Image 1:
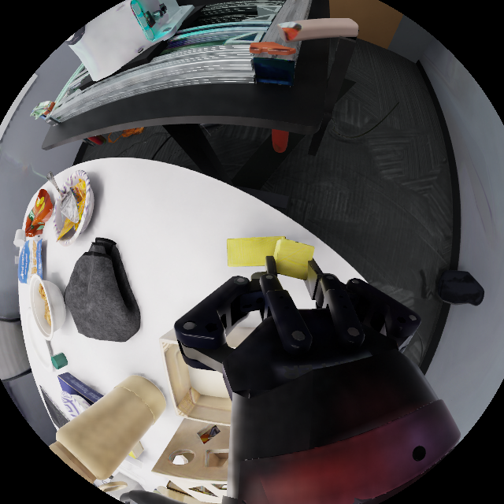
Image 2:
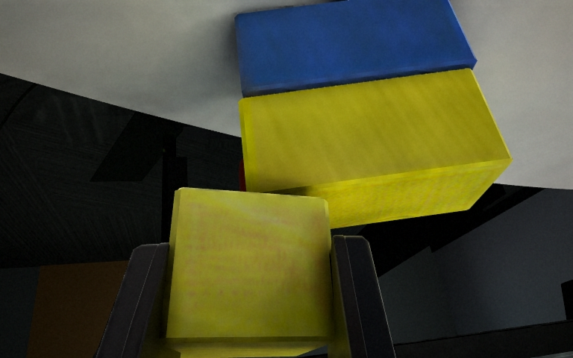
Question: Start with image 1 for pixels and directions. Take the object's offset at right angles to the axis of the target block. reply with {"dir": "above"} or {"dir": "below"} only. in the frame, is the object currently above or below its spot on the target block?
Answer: {"dir": "below"}
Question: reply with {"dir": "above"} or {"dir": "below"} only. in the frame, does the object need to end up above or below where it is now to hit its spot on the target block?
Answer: {"dir": "above"}
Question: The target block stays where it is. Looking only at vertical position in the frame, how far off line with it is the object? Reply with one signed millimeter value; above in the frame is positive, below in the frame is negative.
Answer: -7 mm
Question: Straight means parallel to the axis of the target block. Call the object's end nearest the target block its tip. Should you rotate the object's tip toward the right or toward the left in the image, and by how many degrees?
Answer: Toward the right, 5°
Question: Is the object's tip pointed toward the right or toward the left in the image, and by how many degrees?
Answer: Toward the left, 5°
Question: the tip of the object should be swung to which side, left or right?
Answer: right
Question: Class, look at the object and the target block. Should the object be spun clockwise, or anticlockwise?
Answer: anticlockwise
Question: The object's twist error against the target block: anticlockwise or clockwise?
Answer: The twist error is clockwise.
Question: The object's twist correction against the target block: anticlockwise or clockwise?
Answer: The twist correction is anticlockwise.
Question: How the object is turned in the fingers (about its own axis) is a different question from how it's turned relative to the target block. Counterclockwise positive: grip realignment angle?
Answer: +12°
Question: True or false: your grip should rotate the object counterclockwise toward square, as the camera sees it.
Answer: True
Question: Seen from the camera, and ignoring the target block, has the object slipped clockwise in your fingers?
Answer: Yes
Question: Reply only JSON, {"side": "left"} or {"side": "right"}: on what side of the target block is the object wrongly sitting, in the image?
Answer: {"side": "right"}
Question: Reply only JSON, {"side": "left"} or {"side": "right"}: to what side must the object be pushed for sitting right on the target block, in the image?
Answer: {"side": "left"}
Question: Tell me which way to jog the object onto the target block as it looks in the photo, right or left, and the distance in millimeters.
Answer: Left, 32 millimeters
